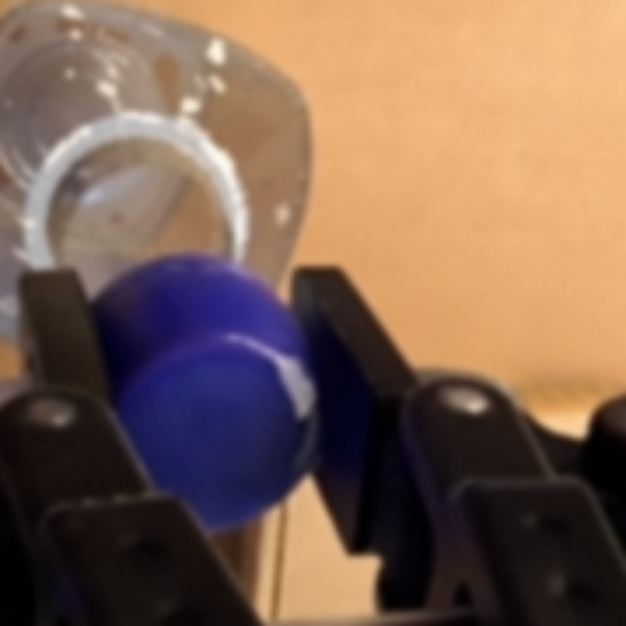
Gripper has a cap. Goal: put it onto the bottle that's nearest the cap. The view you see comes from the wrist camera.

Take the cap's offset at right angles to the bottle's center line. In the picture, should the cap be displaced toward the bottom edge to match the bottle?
No
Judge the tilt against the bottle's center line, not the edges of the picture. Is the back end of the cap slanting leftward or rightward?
It slants rightward.
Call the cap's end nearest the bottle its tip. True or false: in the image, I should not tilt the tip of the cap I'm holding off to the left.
True
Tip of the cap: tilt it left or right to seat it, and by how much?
Right by 4°
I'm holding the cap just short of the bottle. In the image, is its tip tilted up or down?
Up
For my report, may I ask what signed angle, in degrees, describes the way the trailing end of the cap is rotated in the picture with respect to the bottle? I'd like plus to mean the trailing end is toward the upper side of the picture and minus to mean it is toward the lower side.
-13°
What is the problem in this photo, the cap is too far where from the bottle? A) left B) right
B
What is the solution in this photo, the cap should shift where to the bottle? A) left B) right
A
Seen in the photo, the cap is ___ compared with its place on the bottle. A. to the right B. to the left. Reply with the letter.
A
